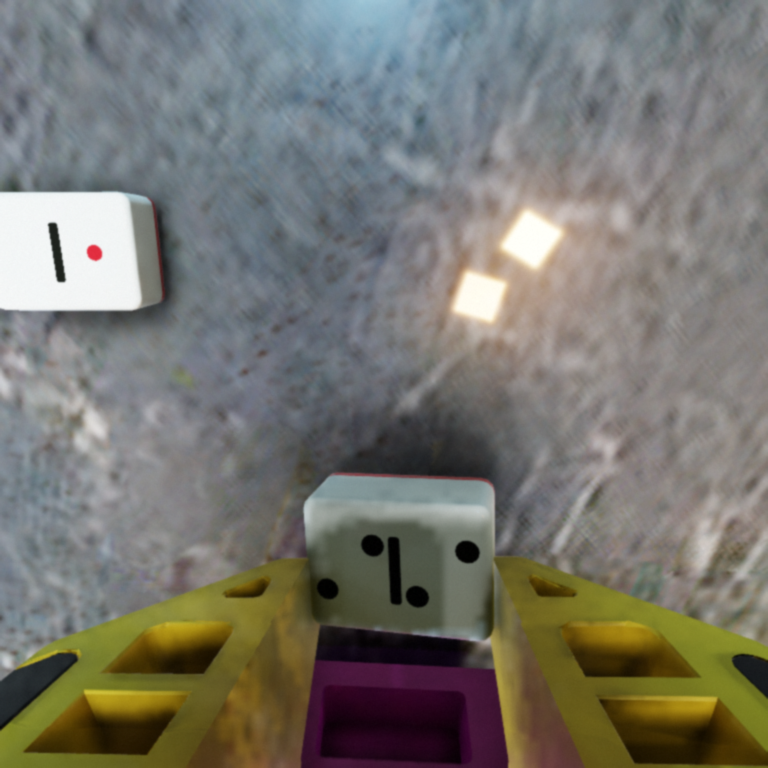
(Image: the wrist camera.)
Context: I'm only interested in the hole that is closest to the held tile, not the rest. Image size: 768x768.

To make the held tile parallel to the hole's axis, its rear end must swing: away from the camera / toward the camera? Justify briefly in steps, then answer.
Leading end at (405, 611)
20 mm back along its center line: (401, 497)
If it were straight, that would be at (414, 518)
The difference has a component of 25.1 px away from the camera
At about 4.29 px/mm, that's 25.1 / 4.29 = 5.9 mm
Its rear end leans asin(5.9 / 20) = 17° that way, so its leading end points toward the camera
=> toward

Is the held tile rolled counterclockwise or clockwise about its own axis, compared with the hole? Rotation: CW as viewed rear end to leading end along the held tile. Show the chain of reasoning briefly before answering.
Across its leading end, its midline runs from (323, 603) to (493, 619)
Matched to the hole, that would run from (319, 613) to (492, 609)
So it's rolled about 12° clockwise
=> clockwise

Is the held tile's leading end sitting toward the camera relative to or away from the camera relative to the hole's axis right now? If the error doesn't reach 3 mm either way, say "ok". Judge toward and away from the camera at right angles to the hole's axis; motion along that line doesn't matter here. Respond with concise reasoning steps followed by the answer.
Leading end at (405, 611), hole at (393, 722)
Gap along the axis ≈ 34.1 mm
Pushed straight in, it lands at (394, 731)
Its miss has a component of 9.2 px toward the camera
Scale that way ≈ 5.21 px/mm
Offset = 9.2 / 5.21 = 1.8 mm
=> ok

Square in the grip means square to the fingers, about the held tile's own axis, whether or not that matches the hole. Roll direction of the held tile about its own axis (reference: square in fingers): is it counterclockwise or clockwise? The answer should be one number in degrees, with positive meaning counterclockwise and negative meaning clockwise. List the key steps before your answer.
Across its leading end, its midline runs from (323, 603) to (493, 619)
Square in the fingers, that would run from (320, 611) to (492, 611)
So it's rolled about 9° clockwise
=> -9

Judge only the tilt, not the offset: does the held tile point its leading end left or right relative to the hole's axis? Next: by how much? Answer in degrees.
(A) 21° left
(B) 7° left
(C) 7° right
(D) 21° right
C

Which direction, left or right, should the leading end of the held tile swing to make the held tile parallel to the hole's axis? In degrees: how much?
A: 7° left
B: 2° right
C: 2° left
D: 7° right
A

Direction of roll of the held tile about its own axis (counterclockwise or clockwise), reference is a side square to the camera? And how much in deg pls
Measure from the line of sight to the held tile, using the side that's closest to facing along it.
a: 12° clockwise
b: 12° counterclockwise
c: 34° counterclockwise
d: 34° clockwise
a

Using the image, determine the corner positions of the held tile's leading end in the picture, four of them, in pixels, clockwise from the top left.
(335, 583), (494, 596), (492, 646), (310, 627)

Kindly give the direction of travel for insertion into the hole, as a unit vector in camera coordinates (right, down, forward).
[-0.05, 0.89, 0.46]

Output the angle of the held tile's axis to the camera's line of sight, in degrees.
57°

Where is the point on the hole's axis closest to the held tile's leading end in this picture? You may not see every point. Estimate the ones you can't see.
(404, 602)
